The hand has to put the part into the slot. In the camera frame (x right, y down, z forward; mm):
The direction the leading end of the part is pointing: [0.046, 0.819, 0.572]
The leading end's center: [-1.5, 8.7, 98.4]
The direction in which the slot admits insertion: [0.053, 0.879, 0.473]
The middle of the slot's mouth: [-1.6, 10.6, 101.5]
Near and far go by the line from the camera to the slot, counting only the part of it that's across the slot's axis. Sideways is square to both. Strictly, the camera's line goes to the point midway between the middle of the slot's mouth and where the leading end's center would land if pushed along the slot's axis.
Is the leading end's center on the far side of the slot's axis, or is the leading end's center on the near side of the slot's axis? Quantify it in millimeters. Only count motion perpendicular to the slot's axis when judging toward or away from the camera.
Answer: 2 mm to the near side

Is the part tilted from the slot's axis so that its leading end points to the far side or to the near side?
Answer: far side

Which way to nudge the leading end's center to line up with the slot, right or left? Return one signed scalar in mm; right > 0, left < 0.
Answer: 0
